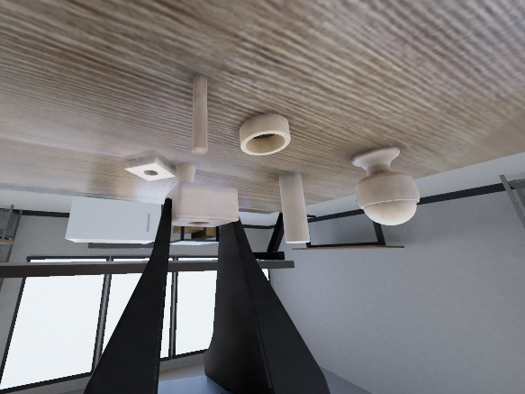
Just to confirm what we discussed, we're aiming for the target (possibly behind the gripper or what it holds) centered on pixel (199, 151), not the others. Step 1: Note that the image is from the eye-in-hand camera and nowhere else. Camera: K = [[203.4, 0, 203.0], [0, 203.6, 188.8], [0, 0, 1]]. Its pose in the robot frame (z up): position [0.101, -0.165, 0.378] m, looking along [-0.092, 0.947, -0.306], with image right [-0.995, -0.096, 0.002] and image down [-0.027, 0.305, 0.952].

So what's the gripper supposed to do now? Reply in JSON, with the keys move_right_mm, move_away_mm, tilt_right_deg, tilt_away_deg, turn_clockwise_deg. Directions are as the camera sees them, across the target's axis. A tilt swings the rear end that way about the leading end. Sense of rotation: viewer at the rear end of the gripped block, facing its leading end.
{"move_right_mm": 0.1, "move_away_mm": 0.4, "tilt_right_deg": 0, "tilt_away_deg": -1, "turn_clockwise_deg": 0}

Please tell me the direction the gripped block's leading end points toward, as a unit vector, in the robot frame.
[0.01, -0.01, -1.00]

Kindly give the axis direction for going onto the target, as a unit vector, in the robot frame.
[0.00, 0.00, -1.00]

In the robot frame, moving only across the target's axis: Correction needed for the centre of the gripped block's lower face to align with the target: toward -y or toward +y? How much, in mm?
0 mm

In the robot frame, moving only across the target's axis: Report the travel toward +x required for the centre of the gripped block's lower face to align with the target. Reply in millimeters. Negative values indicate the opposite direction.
0

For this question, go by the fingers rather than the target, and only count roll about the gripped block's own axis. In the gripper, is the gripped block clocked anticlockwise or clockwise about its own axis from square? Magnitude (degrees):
10 degrees clockwise

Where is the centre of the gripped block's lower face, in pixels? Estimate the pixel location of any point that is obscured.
(199, 192)

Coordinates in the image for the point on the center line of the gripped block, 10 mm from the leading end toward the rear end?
(199, 211)

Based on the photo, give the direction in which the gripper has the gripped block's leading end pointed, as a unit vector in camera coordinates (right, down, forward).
[-0.01, -0.96, 0.29]

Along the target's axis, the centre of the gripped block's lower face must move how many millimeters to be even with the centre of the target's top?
24 mm

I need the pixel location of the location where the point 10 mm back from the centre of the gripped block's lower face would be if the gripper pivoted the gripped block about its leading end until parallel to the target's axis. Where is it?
(199, 211)

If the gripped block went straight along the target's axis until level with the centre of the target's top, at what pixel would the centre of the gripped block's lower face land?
(199, 150)
